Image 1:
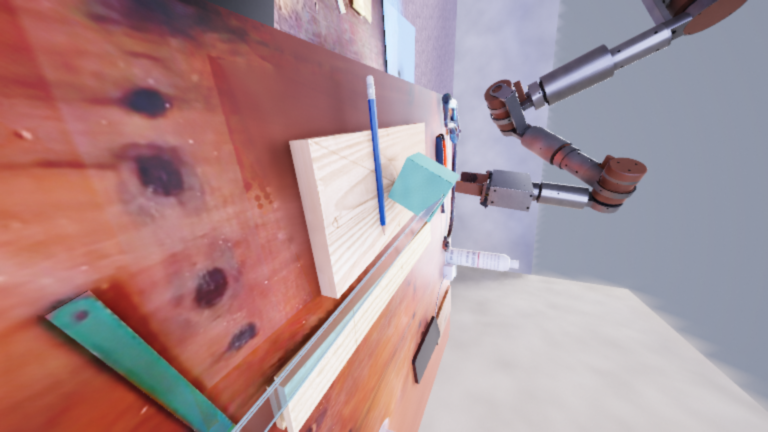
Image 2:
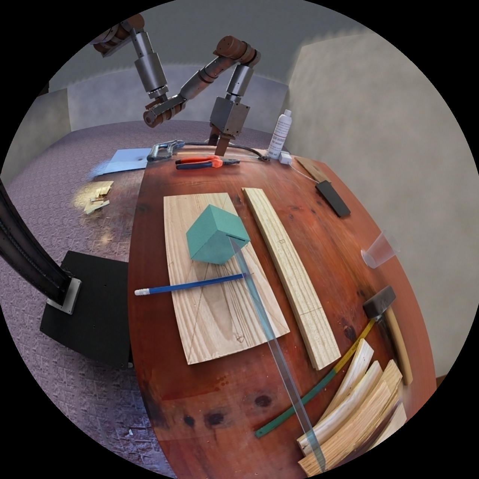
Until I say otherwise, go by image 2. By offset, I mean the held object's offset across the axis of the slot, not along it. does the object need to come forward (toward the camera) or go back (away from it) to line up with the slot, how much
forward, 2.3 mm
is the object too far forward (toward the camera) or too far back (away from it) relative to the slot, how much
too far back, 2.3 mm
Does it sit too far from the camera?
Yes.
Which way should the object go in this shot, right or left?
It should go right.
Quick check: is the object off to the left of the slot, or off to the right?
It's off to the left.
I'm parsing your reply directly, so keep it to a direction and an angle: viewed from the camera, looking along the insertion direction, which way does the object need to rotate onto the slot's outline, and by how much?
counterclockwise 21.7°
